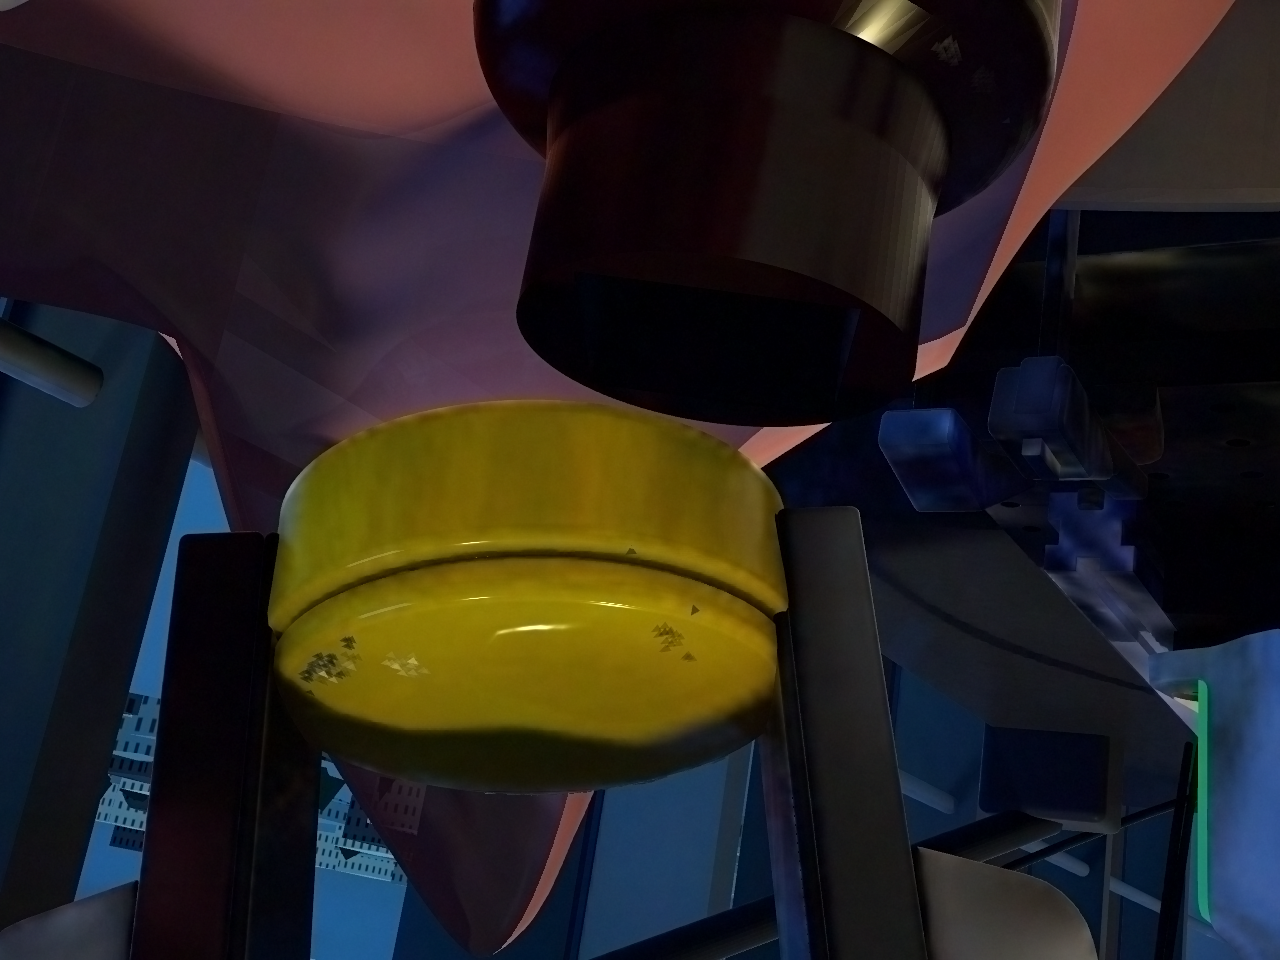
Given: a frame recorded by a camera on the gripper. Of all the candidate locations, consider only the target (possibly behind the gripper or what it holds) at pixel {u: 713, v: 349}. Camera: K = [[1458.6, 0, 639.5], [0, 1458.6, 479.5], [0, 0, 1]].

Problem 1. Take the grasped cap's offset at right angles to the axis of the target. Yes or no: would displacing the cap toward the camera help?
Yes
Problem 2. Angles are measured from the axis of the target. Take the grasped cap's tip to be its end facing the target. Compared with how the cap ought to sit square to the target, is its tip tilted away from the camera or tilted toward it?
Away from the camera
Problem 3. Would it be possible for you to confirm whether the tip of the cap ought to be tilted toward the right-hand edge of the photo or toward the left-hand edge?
It ought to be tilted toward the right-hand edge.
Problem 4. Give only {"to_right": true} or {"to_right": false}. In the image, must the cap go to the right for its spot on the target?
{"to_right": true}
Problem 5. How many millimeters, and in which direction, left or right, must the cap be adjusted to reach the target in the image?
11 mm, right
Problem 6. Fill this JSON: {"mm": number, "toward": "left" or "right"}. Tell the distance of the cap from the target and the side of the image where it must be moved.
{"mm": 11, "toward": "right"}
